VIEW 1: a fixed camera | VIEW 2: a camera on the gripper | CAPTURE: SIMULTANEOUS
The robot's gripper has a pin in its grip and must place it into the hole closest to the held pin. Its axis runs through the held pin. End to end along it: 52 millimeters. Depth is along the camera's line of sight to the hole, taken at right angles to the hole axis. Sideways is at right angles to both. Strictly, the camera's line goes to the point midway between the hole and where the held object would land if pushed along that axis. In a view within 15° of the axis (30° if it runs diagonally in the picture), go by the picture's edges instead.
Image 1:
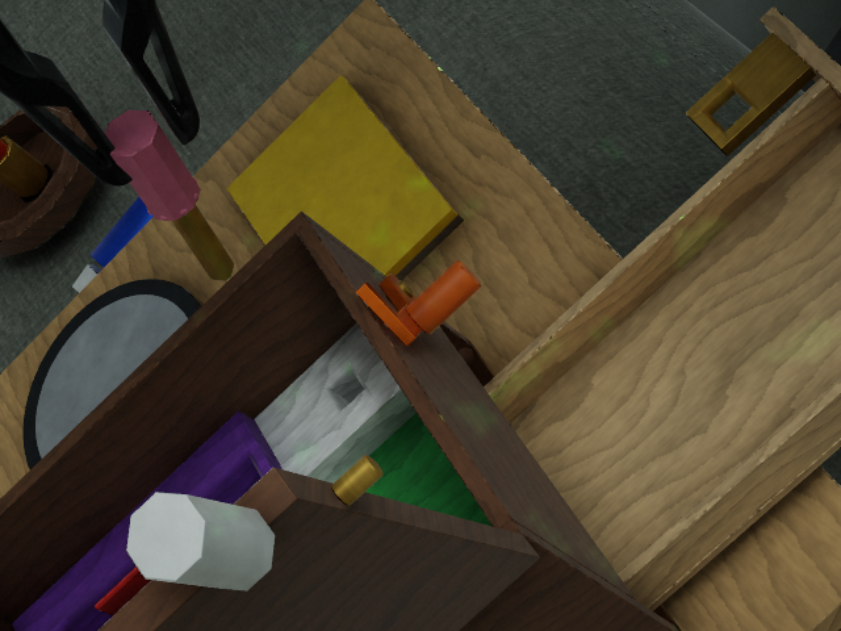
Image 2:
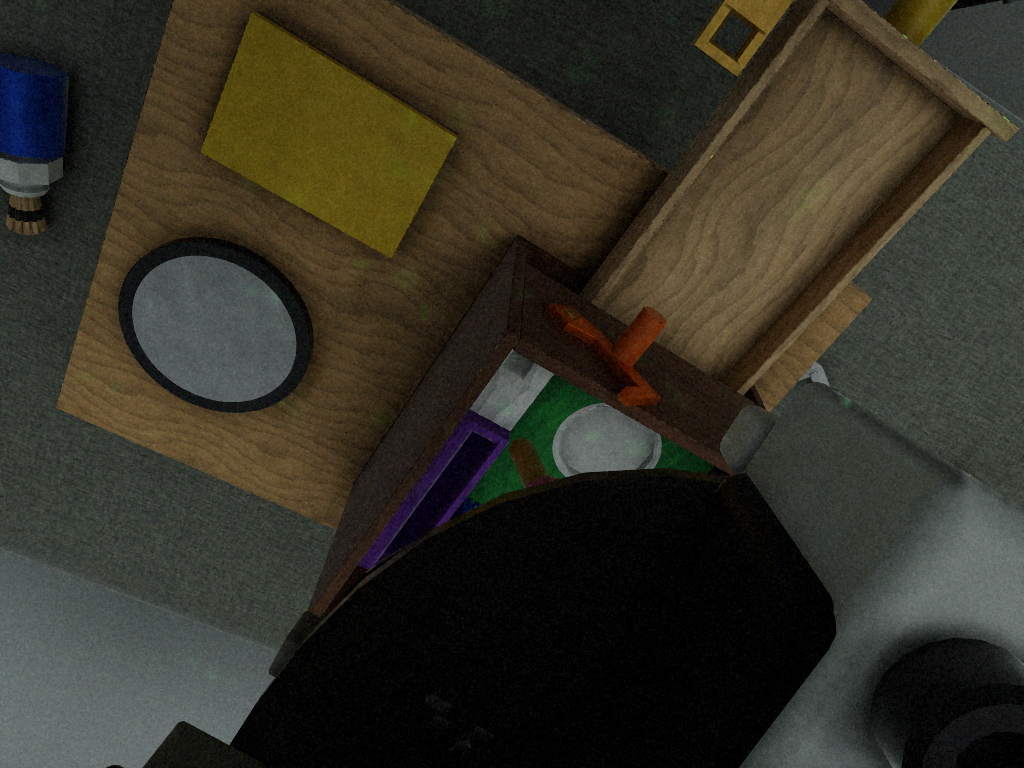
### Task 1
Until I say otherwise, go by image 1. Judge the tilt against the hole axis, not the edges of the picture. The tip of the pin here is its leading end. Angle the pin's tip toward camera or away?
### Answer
toward

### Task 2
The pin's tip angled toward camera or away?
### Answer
away

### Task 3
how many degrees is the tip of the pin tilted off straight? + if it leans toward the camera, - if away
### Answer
-10.3°

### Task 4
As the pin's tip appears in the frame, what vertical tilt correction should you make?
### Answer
Tip tilted up

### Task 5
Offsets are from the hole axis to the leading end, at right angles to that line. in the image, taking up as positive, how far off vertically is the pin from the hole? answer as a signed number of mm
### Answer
+6 mm

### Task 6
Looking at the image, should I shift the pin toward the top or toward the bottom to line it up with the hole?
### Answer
Shift it toward the bottom of the image.

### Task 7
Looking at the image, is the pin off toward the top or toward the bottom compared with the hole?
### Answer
It's off toward the top of the image.
